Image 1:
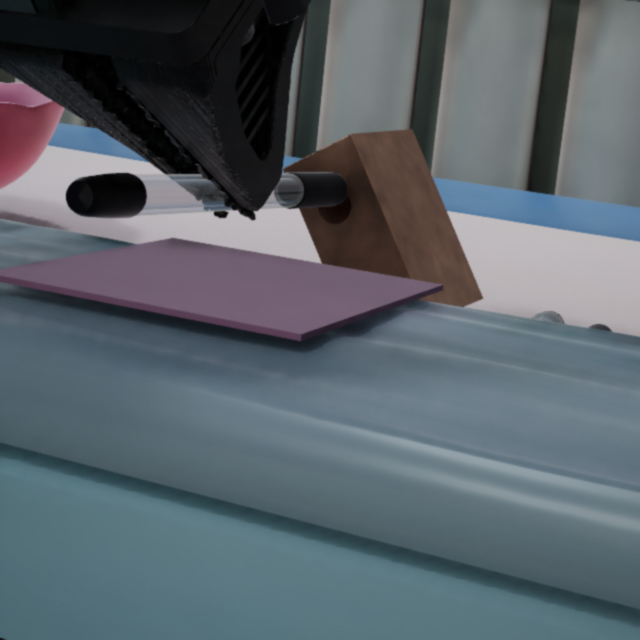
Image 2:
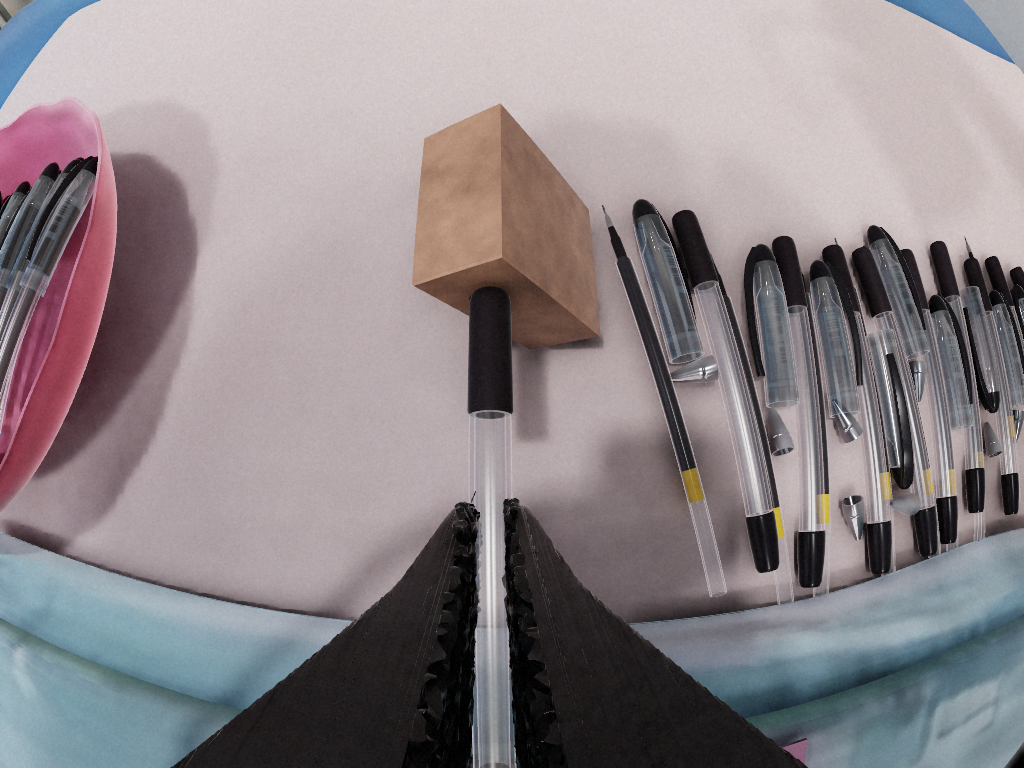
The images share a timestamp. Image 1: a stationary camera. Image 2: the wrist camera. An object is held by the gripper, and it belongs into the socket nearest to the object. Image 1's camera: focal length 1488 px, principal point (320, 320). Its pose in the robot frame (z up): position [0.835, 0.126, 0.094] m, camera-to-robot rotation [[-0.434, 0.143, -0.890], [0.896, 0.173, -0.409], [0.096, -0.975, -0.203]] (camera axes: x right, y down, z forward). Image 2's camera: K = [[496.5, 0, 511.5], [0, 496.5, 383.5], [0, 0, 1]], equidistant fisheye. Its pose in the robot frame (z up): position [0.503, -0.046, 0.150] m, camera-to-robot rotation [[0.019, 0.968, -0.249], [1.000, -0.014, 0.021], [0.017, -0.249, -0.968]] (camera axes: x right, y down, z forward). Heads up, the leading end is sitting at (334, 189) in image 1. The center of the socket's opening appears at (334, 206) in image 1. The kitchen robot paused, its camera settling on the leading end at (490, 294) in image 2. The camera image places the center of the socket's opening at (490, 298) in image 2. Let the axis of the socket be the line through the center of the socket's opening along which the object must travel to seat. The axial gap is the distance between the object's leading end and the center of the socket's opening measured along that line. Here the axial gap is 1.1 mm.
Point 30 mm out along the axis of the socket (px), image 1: (286, 214)
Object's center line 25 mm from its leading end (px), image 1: (295, 190)
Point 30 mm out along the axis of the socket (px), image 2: (491, 421)
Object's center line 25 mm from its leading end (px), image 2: (490, 398)
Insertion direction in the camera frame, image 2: [-0.02, -0.97, 0.25]
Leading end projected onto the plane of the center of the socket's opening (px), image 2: (490, 290)
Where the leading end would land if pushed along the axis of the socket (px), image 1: (336, 188)

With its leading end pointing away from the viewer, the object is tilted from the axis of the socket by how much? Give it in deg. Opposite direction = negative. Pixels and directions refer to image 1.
1

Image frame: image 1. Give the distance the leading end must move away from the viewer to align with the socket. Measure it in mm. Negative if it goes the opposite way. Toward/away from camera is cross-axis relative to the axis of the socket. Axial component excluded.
1.5

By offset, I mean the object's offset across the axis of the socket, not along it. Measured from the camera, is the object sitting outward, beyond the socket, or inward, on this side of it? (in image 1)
Inward

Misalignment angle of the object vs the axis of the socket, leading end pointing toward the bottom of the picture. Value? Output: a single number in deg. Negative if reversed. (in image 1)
3

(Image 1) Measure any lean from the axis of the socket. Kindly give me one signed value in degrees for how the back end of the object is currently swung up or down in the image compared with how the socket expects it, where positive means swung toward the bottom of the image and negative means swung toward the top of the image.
-3°

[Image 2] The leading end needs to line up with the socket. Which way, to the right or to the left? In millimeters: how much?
0.0 mm

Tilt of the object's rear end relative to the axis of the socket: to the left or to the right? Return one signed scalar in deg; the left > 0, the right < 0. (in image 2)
0

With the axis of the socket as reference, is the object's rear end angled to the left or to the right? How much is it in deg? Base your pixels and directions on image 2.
0 degrees
